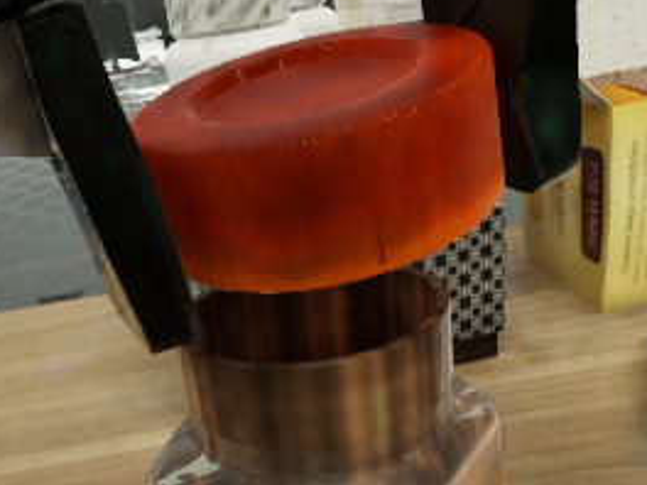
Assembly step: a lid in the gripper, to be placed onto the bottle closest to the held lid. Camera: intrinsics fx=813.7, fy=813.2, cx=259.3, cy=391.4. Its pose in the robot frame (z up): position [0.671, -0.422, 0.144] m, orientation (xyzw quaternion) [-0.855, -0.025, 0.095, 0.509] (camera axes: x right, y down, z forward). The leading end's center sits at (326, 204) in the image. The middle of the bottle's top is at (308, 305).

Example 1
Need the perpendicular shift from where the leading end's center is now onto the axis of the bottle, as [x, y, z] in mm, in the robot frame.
[-3.5, -3.1, 0.0]
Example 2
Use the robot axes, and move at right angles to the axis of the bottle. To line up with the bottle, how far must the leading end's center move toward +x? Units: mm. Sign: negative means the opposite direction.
-4
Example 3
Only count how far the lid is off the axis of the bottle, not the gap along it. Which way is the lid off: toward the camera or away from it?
Away from the camera, 3 mm.
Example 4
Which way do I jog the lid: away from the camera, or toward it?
toward
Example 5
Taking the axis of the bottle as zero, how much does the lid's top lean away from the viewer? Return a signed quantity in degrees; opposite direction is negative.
-7
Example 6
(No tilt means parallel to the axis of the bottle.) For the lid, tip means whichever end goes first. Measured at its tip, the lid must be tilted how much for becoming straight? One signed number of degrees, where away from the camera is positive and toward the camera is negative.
-7°
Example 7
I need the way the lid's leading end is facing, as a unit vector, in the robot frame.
[0.07, 0.14, -0.99]
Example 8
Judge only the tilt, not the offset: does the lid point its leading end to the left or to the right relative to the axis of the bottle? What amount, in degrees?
5° right
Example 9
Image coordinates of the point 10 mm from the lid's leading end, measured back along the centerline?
(311, 129)
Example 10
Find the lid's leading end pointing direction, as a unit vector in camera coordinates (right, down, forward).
[0.23, 0.79, 0.56]
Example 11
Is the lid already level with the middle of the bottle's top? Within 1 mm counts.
No
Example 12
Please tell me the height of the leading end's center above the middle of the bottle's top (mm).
13
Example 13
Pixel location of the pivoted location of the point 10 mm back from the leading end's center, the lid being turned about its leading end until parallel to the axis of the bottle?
(318, 125)
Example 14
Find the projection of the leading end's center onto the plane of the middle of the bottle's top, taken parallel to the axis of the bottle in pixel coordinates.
(335, 295)
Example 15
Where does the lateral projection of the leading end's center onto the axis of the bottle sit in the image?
(297, 214)
